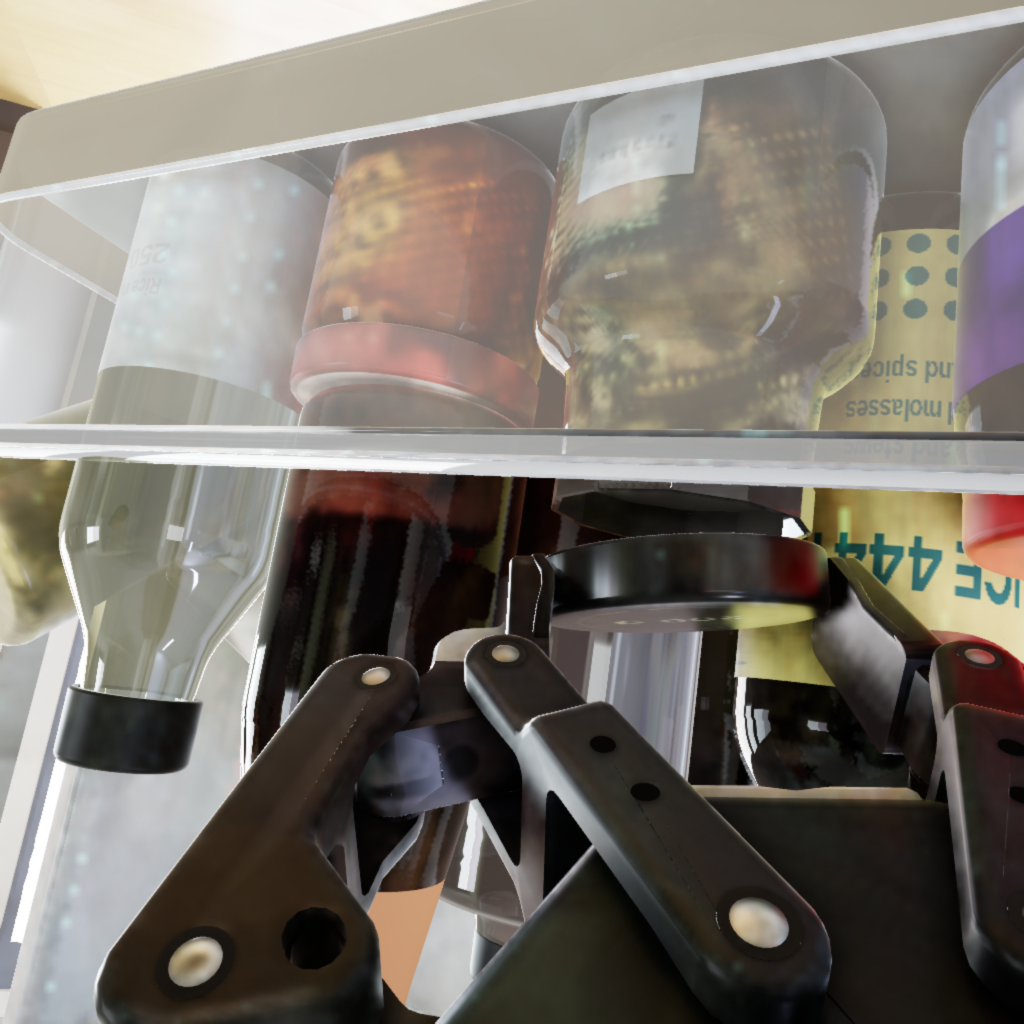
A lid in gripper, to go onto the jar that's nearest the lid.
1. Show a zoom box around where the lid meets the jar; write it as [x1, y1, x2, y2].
[430, 320, 890, 780]
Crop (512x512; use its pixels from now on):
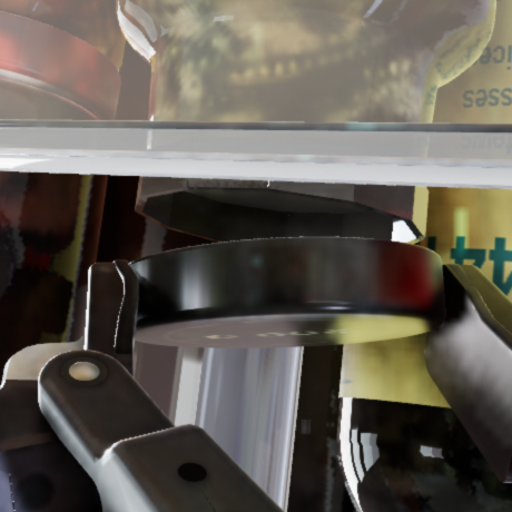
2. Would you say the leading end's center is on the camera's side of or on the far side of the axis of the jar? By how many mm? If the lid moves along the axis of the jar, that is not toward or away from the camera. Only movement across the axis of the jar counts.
4.3 mm to the far side
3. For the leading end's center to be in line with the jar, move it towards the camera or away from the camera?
towards
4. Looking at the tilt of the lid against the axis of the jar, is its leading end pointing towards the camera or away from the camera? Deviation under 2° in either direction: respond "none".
none
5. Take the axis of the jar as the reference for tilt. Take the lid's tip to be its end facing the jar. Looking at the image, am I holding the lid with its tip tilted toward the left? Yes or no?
Yes
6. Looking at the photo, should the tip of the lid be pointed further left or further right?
It should be pointed further right.
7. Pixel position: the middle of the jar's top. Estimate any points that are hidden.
[273, 225]
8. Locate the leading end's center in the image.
[273, 269]
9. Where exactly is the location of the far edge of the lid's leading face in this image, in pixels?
[270, 293]
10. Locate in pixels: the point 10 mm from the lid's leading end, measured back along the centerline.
[277, 323]
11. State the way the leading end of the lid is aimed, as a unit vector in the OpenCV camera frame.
[-0.01, -0.97, 0.24]
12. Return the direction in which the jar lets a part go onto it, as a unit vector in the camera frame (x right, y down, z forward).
[0.16, -0.97, 0.19]
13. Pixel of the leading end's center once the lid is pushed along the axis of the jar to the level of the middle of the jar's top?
[278, 231]
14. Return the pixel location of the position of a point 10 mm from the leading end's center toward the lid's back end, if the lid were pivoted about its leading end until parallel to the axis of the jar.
[267, 322]
